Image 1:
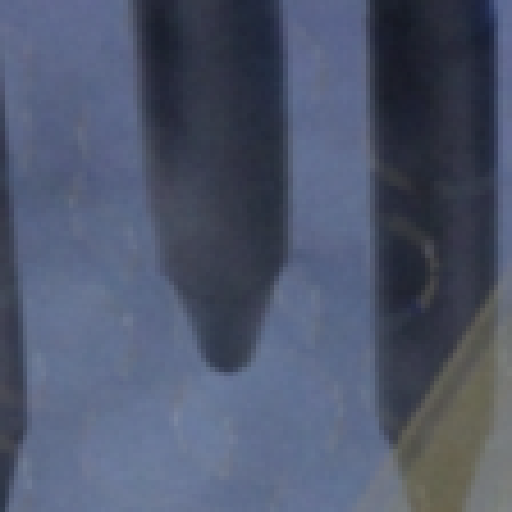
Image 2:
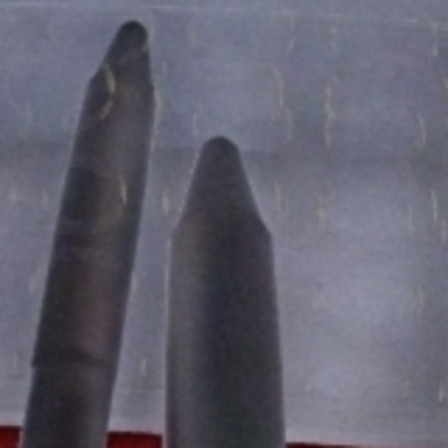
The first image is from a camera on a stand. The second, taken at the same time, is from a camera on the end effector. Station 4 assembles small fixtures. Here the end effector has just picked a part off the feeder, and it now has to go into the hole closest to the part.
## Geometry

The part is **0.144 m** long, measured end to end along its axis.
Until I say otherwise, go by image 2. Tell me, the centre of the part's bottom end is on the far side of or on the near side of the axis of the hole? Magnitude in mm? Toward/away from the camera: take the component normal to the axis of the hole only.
2.4 mm to the far side
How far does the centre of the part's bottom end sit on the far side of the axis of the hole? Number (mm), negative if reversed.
+2.4
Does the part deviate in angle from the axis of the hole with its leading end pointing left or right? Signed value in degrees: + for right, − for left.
-5.8
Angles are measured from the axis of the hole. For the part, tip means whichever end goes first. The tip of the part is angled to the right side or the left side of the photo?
It is angled to the left side.
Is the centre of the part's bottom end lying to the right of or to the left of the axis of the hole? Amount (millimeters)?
0.6 mm right
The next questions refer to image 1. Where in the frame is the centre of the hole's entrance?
[259, 406]
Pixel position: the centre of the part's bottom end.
[228, 362]
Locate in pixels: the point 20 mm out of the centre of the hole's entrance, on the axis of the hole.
[264, 216]
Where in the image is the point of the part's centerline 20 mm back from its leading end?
[217, 186]
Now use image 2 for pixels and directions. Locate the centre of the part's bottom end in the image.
[218, 143]
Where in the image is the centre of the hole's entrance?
[218, 98]
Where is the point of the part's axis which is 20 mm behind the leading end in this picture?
[221, 300]
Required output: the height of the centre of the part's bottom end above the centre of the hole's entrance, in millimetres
4.0
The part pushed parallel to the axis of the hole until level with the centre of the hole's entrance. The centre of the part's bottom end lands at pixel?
[222, 115]
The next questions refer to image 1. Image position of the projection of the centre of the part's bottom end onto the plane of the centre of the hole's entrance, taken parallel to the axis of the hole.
[228, 399]
